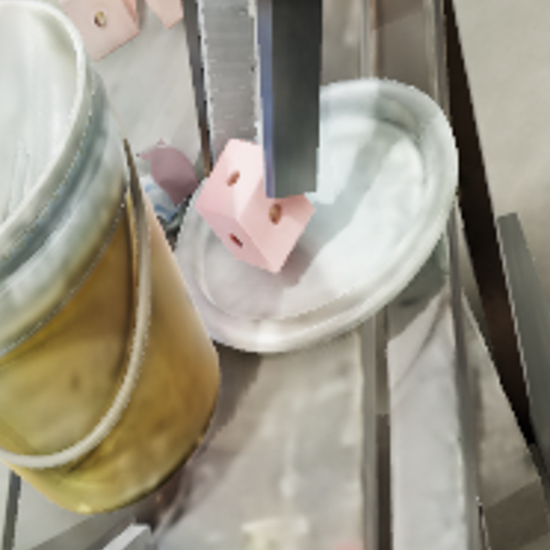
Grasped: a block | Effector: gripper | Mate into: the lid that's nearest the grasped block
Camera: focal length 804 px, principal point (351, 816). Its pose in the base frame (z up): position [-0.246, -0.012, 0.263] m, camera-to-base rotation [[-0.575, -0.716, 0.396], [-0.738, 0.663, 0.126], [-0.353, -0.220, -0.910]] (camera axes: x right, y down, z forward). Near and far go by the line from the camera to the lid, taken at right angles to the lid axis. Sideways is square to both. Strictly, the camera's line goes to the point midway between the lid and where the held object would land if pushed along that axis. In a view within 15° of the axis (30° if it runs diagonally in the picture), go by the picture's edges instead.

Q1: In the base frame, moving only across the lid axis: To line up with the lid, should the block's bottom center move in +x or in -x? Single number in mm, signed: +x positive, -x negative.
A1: 6.7
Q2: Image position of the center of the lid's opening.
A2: (304, 205)
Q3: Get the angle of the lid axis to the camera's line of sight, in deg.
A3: 55°
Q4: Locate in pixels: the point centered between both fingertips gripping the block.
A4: (260, 177)
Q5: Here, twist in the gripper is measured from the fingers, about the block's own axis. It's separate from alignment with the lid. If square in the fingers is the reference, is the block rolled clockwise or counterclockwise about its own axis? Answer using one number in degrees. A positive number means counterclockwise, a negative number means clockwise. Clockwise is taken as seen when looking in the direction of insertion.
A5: -2
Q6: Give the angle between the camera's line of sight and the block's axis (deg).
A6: 56°
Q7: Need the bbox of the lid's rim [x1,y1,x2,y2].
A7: [192, 95, 429, 319]
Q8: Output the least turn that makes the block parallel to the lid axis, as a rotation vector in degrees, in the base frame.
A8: [8, -3, 0]
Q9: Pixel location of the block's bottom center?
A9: (275, 235)
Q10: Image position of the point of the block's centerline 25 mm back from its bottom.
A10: (239, 186)
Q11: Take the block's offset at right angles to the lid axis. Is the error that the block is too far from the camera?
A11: No
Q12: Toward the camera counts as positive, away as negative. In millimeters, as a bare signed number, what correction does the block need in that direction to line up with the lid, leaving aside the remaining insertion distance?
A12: -12.2
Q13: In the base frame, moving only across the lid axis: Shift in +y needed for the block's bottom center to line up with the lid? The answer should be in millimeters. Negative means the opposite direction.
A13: -19.5
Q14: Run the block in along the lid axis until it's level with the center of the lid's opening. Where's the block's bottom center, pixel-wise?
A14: (280, 246)
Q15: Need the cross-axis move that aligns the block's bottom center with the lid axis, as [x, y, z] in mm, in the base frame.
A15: [6.7, -19.5, 0.0]
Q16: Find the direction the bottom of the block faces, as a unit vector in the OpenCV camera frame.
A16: [0.49, 0.16, 0.86]
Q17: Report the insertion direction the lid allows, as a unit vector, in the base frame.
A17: [0.00, 0.00, -1.00]
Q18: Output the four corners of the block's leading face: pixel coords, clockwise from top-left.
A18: (272, 196), (316, 209), (278, 275), (236, 259)
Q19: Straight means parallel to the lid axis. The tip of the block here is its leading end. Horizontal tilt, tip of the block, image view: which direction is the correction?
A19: Left
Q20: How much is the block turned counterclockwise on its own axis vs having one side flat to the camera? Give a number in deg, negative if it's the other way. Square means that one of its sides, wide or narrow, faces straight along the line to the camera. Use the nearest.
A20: 21
